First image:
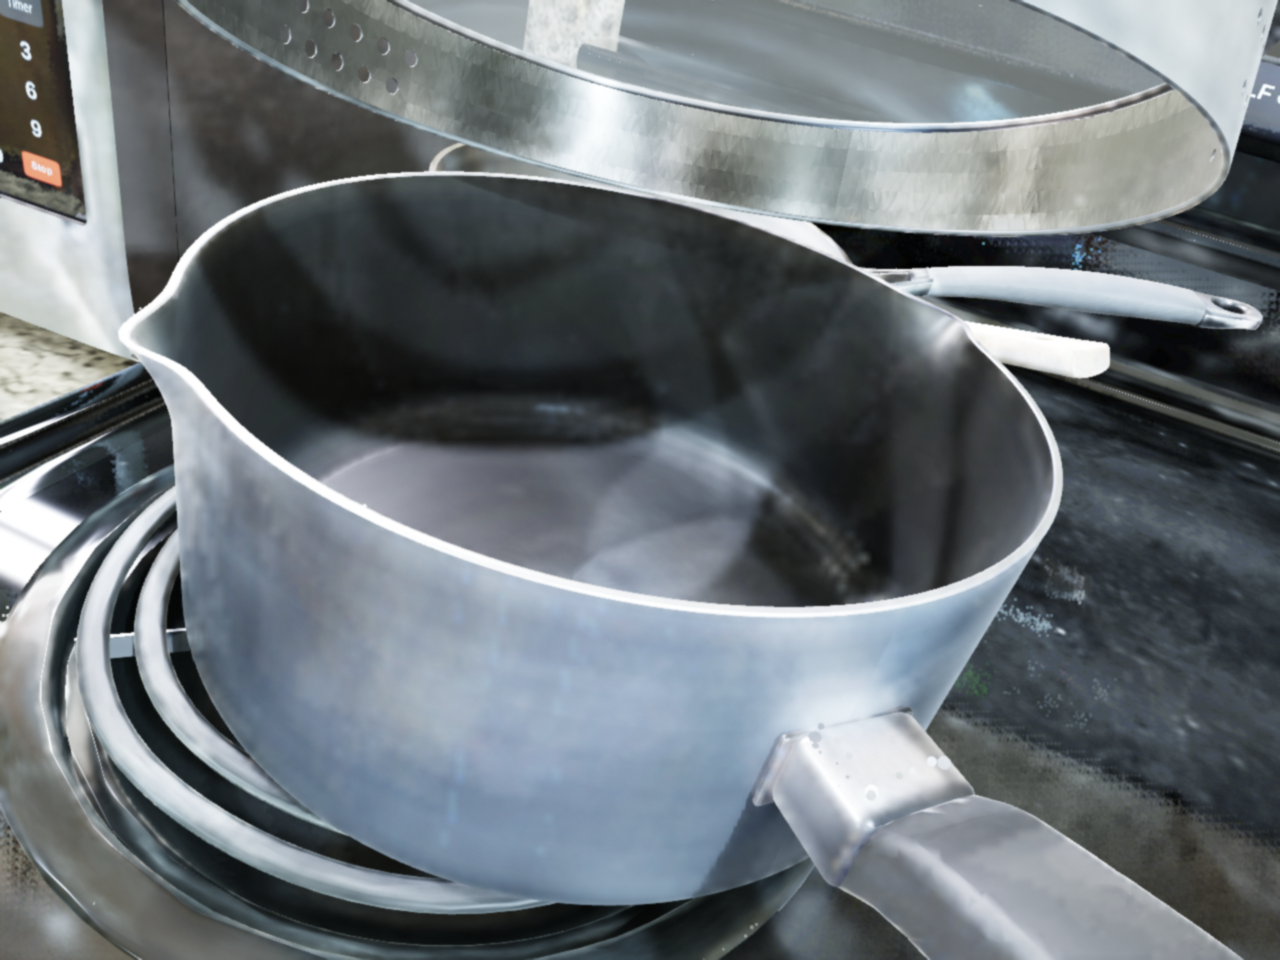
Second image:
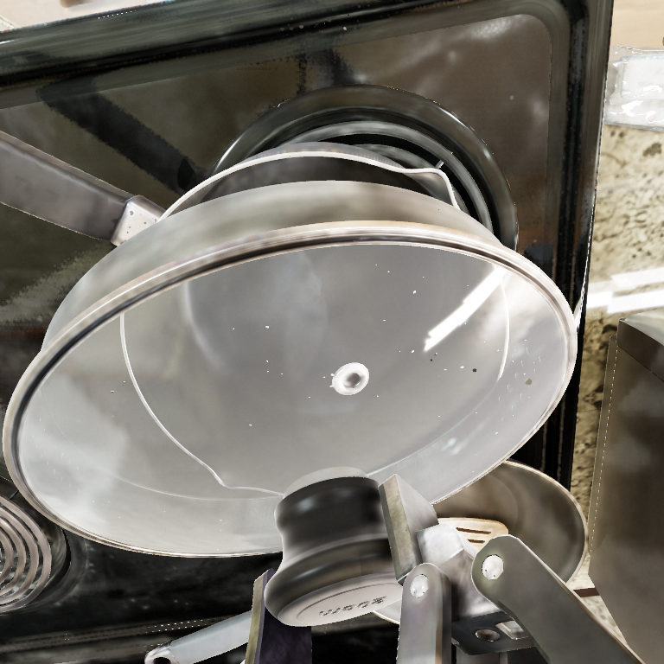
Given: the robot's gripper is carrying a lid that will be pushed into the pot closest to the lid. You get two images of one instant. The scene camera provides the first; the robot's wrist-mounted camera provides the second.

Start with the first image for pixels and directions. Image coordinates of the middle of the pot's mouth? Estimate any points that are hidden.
[635, 325]
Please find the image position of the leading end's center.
[680, 131]
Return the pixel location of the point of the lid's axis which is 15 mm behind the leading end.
[696, 55]
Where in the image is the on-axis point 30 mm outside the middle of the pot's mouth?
[663, 204]
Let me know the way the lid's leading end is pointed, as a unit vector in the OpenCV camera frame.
[-0.20, 0.97, 0.14]
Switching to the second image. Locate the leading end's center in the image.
[305, 391]
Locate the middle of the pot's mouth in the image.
[316, 354]
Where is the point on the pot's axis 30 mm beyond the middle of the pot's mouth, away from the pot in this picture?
[315, 384]
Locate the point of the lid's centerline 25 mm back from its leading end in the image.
[316, 442]
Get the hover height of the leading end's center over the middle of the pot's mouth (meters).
0.0480
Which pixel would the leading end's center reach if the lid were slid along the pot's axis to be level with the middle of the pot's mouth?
[308, 341]
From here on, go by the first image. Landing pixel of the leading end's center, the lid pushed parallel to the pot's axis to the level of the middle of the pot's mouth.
[633, 341]
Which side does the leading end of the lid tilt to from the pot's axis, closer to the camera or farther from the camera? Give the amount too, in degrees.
24° closer
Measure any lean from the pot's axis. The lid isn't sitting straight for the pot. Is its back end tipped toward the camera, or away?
Away
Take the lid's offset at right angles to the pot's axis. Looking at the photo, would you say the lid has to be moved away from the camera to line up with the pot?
Yes
